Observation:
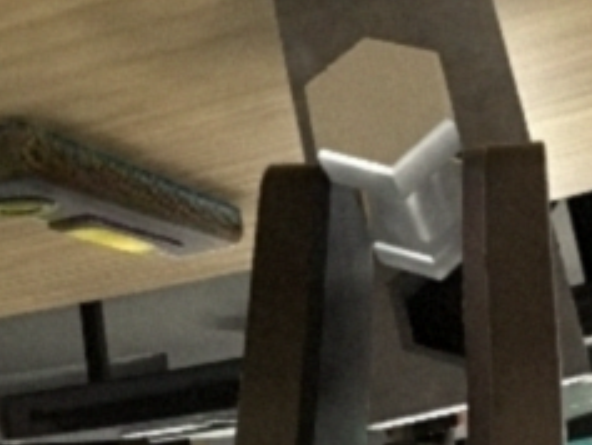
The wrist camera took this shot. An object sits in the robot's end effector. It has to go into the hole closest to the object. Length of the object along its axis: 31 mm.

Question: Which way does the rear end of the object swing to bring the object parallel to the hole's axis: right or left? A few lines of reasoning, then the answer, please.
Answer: Leading end at (429, 223)
30 mm back along its center line: (379, 107)
If it were straight, that would be at (418, 157)
The difference has a component of 39.7 px left
At about 11.97 px/mm, that's 39.7 / 11.97 = 3.3 mm
Its rear end leans asin(3.3 / 30) = 6° that way, so its leading end points right
Answer: right

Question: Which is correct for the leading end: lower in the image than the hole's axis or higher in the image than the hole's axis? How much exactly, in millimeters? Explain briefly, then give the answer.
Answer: Leading end at (429, 223), hole at (453, 303)
Gap along the axis ≈ 34.0 mm
Pushed straight in, it lands at (436, 267)
Its miss has a component of 35.2 px up in the image
Scale that way ≈ 7.05 px/mm
Offset = 35.2 / 7.05 = 5.0 mm
Answer: higher, 5.0 mm

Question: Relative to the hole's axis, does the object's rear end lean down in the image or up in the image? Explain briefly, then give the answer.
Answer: Leading end at (429, 223)
30 mm back along its center line: (379, 107)
If it were straight, that would be at (418, 157)
The difference has a component of 51.7 px up in the image
At about 11.55 px/mm, that's 51.7 / 11.55 = 4.5 mm
Its rear end leans asin(4.5 / 30) = 9° that way, so its leading end points down in the image
Answer: up
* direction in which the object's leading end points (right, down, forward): [0.15, 0.49, 0.86]
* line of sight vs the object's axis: 21°
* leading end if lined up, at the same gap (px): (451, 268)
